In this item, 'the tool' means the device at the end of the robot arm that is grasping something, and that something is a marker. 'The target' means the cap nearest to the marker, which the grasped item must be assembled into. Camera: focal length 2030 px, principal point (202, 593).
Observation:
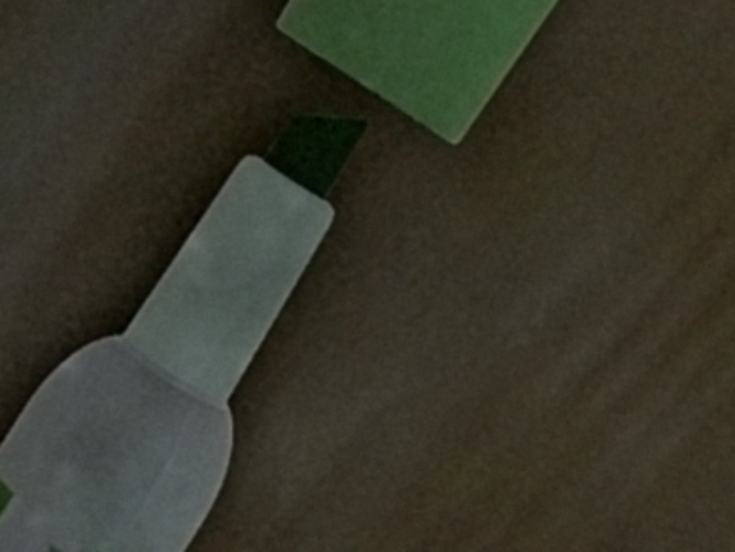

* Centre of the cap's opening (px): (365, 86)
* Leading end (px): (351, 110)
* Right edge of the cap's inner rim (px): (444, 137)
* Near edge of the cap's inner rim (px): (366, 85)
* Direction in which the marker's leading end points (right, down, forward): [0.53, -0.82, -0.22]
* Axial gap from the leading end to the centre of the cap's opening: 2.0 mm
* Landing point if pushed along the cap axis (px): (366, 86)
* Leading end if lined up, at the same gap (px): (350, 109)
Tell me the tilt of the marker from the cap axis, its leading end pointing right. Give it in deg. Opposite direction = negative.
0
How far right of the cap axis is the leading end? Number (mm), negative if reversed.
0.1
